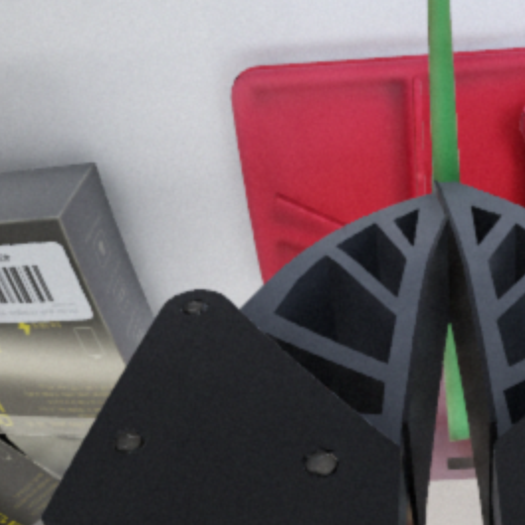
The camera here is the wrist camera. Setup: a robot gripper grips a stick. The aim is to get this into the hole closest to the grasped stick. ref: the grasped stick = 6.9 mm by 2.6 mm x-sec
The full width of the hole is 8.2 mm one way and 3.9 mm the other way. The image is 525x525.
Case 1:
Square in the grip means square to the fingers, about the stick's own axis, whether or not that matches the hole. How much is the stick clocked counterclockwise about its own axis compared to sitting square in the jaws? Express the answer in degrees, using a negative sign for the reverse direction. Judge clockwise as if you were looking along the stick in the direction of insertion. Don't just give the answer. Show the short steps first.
Across its leading end, its midline runs from [449, 439] to [473, 438]
Square in the fingers, that would run from [449, 439] to [473, 438]
So it's rolled about 0°
Final answer: 0

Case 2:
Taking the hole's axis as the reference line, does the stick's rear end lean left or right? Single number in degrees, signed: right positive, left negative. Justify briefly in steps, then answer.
Leading end at [461, 438]
50 mm back along its center line: [452, 301]
If it were straight, that would be at [451, 296]
The difference has a component of 0.4 px right
At about 4.81 px/mm, that's 0.4 / 4.81 = 0.1 mm
Its rear end leans asin(0.1 / 50) = 0° that way
Final answer: 0

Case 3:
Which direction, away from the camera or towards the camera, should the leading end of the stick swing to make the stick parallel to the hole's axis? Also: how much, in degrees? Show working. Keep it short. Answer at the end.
If it were straight, the stick would be seen about 37° from end-on
It's seen about 35° from end-on
Its rear end leans 37 - 35 = 2° towards the camera, so its leading end points away from the camera
Final answer: Towards, 2°

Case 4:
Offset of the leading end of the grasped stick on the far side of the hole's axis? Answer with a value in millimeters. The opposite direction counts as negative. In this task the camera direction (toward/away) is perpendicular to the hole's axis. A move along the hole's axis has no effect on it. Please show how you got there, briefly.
Leading end at [461, 438], hole at [463, 463]
Gap along the axis ≈ 2.6 mm
Pushed straight in, it lands at [461, 444]
Its miss has a component of 18.6 px away from the camera
Scale that way ≈ 2.98 px/mm
Offset = 18.6 / 2.98 = 6.2 mm
Final answer: 6.2

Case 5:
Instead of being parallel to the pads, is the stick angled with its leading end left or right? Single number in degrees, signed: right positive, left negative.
1

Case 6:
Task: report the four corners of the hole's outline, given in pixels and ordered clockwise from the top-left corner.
[446, 458], [478, 456], [480, 468], [447, 470]

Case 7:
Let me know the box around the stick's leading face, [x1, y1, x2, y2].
[449, 434, 473, 443]

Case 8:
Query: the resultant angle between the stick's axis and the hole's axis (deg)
2°
